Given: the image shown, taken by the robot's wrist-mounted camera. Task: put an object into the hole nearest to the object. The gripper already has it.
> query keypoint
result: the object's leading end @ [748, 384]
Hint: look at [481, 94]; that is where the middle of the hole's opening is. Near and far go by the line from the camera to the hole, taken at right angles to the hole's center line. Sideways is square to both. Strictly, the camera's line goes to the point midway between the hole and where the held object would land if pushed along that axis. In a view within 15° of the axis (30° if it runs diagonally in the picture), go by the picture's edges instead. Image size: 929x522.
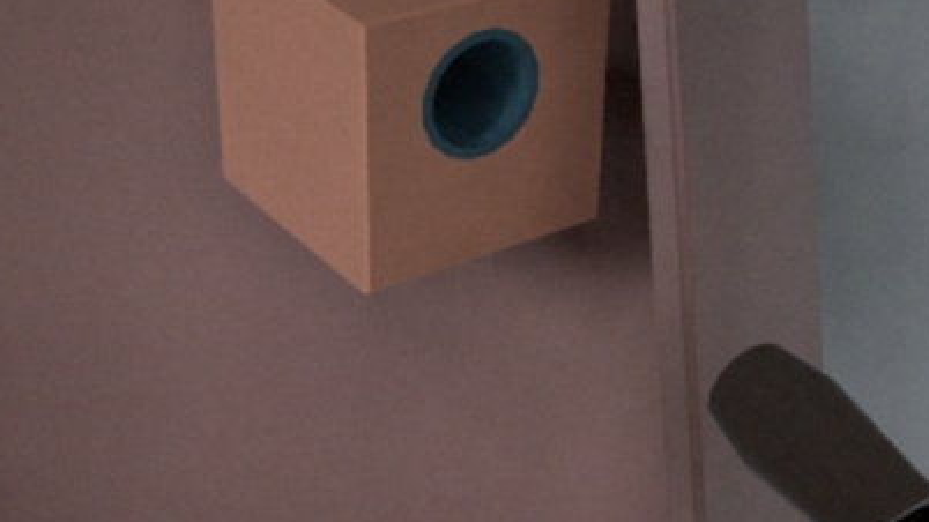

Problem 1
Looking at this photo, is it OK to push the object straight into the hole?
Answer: No. Tilt the object's tail end 6 deg toward the top of the picture, pivoting on its leading end. Shift the object 5.8 mm toward the top of the picture and 5.6 mm further from the camera. Then guide it straight in.
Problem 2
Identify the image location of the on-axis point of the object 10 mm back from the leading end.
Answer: [841, 472]
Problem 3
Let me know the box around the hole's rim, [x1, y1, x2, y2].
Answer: [432, 40, 529, 148]
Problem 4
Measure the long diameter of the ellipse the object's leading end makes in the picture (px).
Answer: 106
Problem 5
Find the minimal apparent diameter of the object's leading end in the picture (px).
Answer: 59
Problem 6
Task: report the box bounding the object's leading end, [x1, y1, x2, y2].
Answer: [704, 340, 790, 427]
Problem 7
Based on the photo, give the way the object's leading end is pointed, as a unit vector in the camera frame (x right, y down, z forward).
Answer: [-0.64, -0.59, 0.50]
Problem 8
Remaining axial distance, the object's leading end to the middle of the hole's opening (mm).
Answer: 42.1 mm
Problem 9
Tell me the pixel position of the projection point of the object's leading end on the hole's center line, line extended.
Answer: [835, 342]
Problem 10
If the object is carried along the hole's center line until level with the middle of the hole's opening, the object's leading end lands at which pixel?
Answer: [396, 123]
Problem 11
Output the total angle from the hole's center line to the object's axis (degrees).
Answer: 6
